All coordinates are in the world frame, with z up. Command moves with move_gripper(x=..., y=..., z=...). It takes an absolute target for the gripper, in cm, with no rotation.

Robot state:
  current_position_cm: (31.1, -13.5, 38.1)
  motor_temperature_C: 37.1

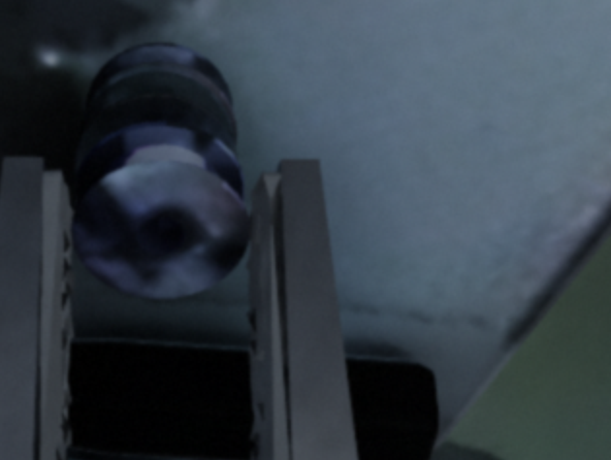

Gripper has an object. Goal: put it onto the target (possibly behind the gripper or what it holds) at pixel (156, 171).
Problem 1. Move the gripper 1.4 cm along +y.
move_gripper(x=31.1, y=-12.1, z=38.1)
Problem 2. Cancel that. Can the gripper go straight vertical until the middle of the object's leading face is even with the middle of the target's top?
move_gripper(x=31.1, y=-13.5, z=37.6)
